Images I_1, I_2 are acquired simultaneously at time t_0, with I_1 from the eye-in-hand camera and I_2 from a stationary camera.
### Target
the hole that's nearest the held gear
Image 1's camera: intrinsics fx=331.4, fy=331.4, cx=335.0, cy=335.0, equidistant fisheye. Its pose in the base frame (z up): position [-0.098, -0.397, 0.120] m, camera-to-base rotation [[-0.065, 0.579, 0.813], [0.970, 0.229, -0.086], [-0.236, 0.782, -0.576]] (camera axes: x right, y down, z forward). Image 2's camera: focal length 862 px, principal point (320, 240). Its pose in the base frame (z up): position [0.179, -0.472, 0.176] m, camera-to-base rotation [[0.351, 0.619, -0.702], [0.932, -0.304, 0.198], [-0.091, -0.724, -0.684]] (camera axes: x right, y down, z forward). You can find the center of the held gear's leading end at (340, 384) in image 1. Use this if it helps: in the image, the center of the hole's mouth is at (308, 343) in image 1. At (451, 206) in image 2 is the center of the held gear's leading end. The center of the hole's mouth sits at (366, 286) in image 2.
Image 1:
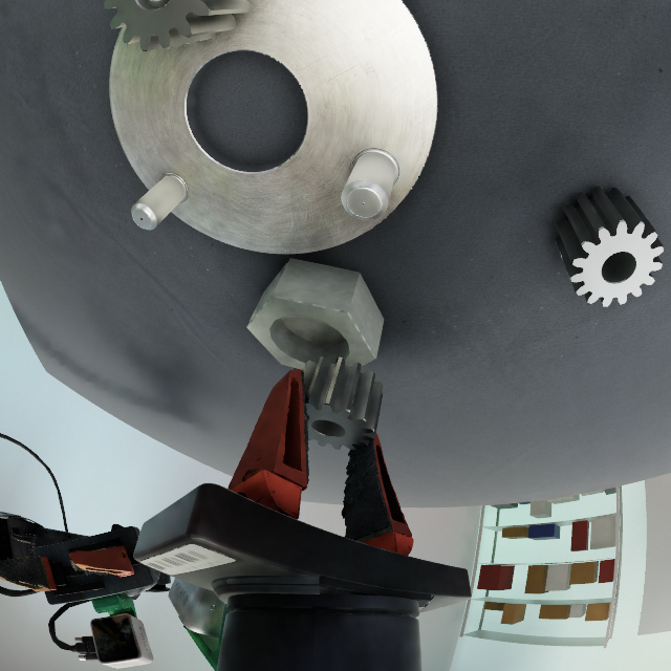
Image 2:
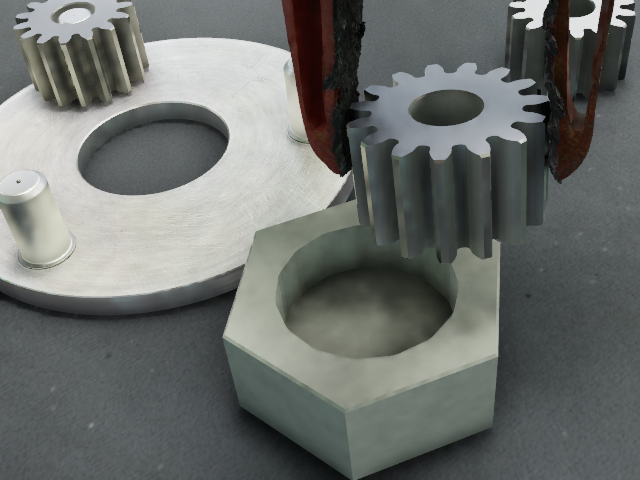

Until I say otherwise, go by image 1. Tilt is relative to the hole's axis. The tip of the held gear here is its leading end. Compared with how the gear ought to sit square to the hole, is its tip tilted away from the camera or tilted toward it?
Away from the camera

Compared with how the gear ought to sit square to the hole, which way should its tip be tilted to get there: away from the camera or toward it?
Toward it

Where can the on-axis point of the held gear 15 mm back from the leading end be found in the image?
(333, 410)

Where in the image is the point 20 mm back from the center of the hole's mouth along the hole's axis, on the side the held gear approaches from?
(297, 375)

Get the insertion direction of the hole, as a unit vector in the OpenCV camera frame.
[0.24, -0.78, 0.58]

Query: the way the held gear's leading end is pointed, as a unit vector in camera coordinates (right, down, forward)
[0.23, -0.70, 0.67]

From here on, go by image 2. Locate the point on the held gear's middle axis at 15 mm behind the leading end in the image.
(448, 149)

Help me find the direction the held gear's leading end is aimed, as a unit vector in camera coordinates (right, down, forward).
[0.13, 0.80, 0.59]

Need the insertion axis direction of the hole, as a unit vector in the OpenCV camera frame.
[0.09, 0.72, 0.68]

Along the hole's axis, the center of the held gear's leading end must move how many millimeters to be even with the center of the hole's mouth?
18.3 mm

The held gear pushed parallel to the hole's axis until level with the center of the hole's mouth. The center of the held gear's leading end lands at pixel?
(450, 263)

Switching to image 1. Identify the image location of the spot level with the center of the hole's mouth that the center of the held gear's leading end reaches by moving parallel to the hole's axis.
(348, 354)

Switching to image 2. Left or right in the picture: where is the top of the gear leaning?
Left

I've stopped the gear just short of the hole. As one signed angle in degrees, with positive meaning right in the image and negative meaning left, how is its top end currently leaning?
-3°

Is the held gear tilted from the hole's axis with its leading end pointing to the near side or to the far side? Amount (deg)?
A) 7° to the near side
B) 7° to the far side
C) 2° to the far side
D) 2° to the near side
A
